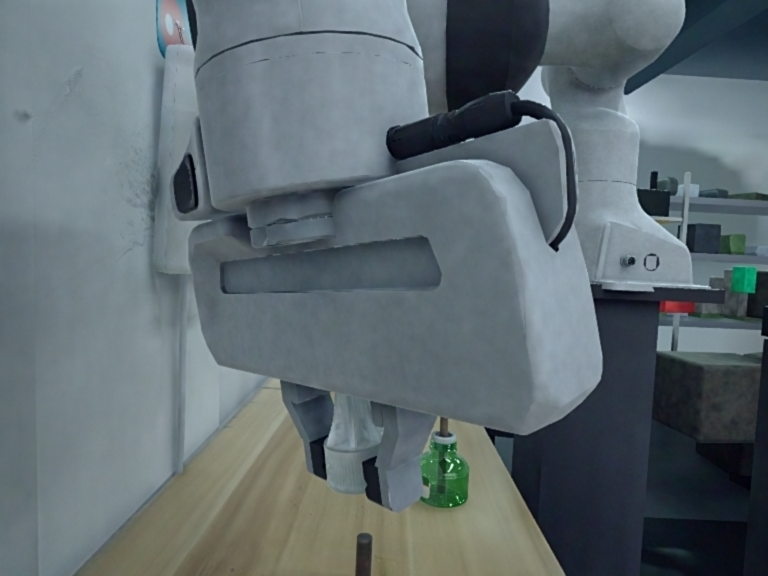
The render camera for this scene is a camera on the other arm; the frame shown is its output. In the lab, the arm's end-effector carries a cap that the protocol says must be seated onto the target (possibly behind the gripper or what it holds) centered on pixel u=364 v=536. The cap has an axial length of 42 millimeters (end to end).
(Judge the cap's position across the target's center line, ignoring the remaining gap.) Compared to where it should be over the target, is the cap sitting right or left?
left
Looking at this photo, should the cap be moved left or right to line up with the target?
It should be moved right.
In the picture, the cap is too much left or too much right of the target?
Too much left
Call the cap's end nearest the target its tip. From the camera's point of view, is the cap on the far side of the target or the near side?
The near side
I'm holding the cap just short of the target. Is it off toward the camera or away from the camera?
It's off toward the camera.
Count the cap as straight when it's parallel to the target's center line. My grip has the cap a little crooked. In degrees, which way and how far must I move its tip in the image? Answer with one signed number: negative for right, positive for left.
9°
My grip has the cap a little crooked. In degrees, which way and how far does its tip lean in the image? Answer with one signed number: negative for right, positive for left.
-9°
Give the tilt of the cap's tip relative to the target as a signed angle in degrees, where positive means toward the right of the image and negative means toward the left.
+9°
